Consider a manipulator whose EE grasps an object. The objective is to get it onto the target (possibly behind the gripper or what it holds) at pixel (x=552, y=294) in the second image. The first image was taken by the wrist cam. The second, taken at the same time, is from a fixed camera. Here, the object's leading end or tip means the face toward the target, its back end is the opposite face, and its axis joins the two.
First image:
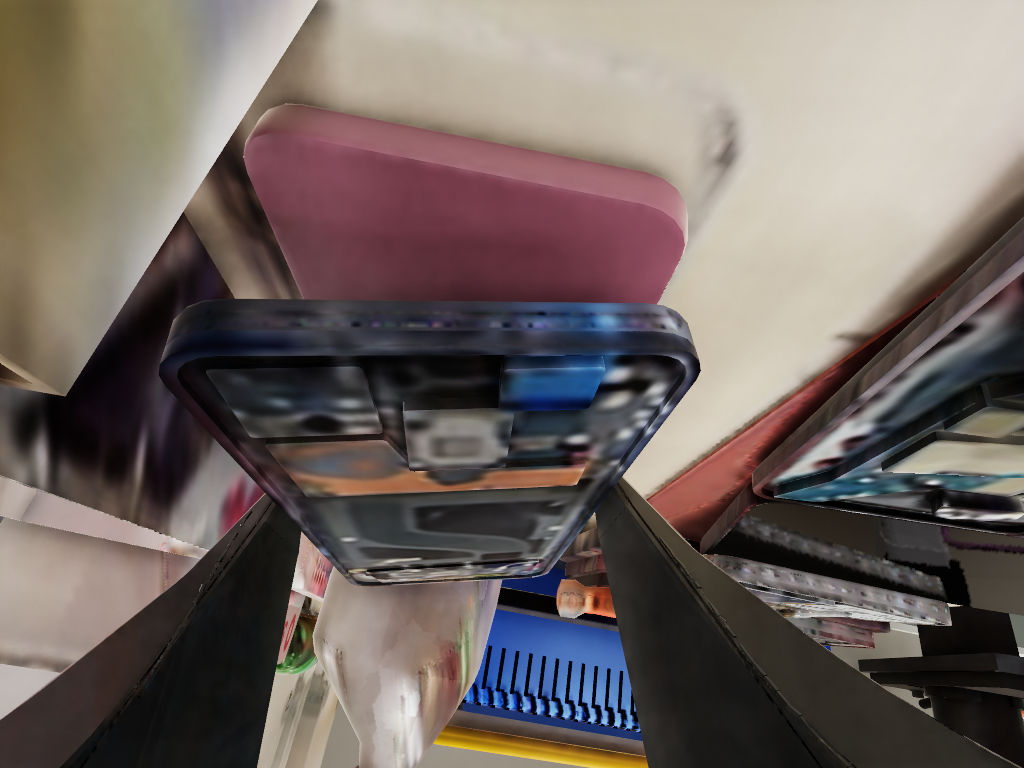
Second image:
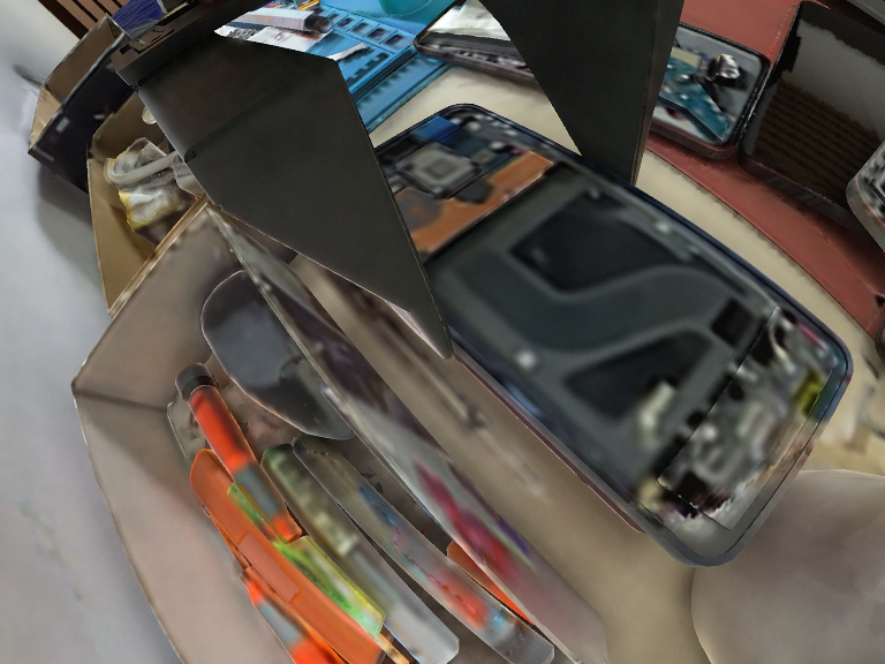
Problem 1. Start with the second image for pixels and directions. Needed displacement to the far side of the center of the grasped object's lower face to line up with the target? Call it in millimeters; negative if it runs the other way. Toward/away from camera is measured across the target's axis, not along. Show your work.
The second image: leading end at (561, 274), target at (552, 294)
The first image: leading end at (450, 495), target at (467, 409)
Let g be the gap along the axis, d the offset away from the second image's camera, and s the offset to the right in the second image
s ≈ 3.6 mm
In the second image it looks 5.2 mm out along the axis: 0.38 g + 0.92 d - 0.03 s = 5.2
In the first image it looks 23.1 mm out along the axis: 0.91 g - 0.32 d + 0.25 s = 23.1
Solving: g = 23.1 mm, d = -3.8 mm
Final answer: 3.8

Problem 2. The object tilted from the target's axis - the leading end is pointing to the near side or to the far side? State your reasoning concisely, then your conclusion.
Leading end at (561, 274)
10 mm back along its center line: (564, 250)
If it were straight, that would be at (559, 257)
The difference has a component of 7.2 px to the far side
At about 3.52 px/mm, that's 7.2 / 3.52 = 2.0 mm
Its back end leans asin(2.0 / 10) = 12° that way, so its leading end points to the near side
Final answer: near side

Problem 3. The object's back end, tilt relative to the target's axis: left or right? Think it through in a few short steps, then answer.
Leading end at (561, 274)
10 mm back along its center line: (564, 250)
If it were straight, that would be at (559, 257)
The difference has a component of 5.3 px right
At about 3.92 px/mm, that's 5.3 / 3.92 = 1.4 mm
Its back end leans asin(1.4 / 10) = 8° that way, so its leading end points left
Final answer: right
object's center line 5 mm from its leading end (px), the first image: (450, 513)
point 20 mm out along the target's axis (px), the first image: (452, 478)
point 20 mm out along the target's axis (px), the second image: (548, 268)
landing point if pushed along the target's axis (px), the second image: (564, 304)
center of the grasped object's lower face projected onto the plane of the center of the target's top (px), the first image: (467, 416)
